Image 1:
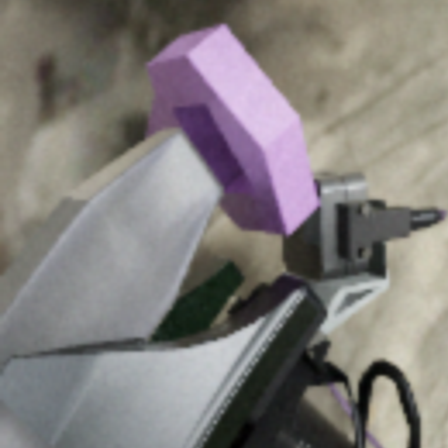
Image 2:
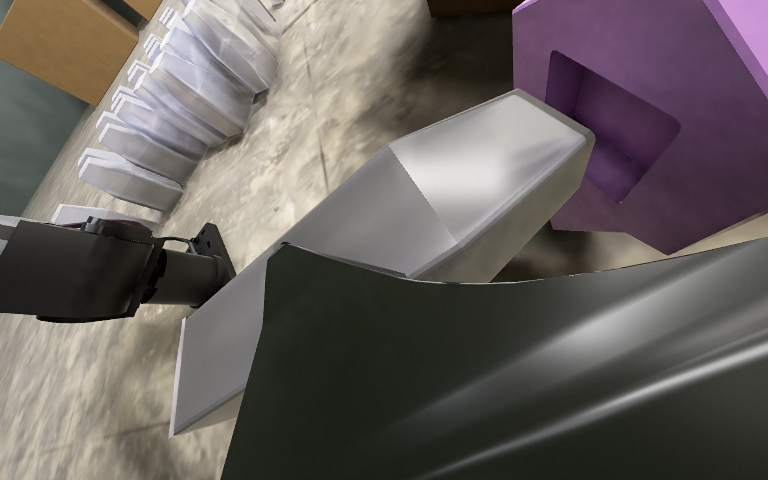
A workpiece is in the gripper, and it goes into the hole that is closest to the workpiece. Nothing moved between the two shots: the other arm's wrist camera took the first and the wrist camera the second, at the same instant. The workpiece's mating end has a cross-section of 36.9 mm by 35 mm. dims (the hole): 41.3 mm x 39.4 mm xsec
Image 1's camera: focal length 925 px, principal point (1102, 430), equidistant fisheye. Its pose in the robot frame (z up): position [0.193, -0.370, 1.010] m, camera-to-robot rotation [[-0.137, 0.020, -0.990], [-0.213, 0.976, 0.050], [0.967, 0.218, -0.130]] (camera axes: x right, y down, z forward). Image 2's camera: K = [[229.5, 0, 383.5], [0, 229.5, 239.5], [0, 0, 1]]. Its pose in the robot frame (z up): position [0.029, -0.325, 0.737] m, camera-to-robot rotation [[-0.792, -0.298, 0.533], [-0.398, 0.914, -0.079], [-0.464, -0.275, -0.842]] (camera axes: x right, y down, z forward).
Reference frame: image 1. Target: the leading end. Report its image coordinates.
(191, 160)

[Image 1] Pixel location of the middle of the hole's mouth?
(212, 150)

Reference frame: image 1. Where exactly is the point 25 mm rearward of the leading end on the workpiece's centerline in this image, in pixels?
(147, 211)

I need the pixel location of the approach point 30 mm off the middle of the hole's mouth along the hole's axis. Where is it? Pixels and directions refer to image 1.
(157, 206)

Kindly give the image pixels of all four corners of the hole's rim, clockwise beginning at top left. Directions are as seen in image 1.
(170, 108), (206, 103), (258, 195), (219, 192)

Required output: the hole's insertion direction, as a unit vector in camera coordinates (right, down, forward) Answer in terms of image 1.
[0.25, -0.76, 0.60]

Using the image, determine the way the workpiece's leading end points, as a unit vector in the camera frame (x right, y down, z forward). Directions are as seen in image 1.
[0.28, -0.79, 0.54]

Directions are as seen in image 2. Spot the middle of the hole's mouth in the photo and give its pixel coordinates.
(587, 132)

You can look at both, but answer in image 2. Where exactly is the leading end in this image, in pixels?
(548, 140)

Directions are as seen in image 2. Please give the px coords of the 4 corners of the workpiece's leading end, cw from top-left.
(515, 84), (599, 133), (579, 191), (519, 144)

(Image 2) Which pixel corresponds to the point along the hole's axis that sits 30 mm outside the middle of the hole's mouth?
(498, 185)

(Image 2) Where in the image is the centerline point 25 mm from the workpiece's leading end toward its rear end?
(482, 187)

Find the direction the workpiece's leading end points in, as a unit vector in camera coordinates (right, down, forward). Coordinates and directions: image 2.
[0.78, -0.57, -0.27]

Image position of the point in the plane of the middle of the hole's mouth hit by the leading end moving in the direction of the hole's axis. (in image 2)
(579, 121)

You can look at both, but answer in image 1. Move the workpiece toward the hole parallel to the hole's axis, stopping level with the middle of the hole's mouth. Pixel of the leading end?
(210, 142)

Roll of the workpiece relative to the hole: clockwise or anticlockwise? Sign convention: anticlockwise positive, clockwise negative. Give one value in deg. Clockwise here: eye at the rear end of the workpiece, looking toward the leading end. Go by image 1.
2

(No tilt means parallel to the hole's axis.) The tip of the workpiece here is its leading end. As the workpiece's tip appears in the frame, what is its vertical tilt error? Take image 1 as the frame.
Tip tilted up

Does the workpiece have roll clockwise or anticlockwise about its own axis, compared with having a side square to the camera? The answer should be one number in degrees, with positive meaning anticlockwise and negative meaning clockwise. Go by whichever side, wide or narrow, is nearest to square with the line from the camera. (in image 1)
-14

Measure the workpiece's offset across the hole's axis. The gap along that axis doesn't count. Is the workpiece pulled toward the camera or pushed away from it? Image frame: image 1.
pulled

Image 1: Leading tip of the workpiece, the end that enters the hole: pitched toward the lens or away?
Toward the lens

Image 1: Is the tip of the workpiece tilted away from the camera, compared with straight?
No
